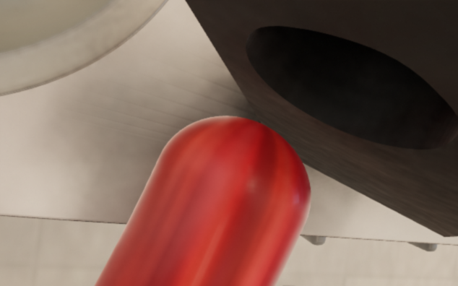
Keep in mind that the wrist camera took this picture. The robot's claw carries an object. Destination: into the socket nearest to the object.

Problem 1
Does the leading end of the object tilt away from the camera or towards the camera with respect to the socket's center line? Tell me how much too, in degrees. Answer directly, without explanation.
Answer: Towards, 12°
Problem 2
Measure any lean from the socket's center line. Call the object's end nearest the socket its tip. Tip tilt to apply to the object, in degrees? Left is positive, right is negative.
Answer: +5°
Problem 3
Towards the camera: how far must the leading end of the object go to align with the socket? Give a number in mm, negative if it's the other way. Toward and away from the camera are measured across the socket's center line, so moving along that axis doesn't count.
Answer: 9.3
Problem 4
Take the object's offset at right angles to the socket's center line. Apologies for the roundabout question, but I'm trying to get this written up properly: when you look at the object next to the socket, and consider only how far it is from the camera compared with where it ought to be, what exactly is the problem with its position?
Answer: It's too far from the camera
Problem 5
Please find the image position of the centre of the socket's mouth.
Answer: (336, 95)
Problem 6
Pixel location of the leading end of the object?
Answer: (274, 131)
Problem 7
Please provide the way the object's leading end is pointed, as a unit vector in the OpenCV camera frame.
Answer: [0.56, -0.82, -0.12]
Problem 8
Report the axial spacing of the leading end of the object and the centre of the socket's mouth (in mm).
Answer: 6.4 mm
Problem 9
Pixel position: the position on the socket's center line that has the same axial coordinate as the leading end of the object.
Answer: (312, 136)
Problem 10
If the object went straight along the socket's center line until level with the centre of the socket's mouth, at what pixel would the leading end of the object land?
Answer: (294, 98)
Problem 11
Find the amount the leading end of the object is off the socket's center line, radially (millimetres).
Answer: 10.6 mm
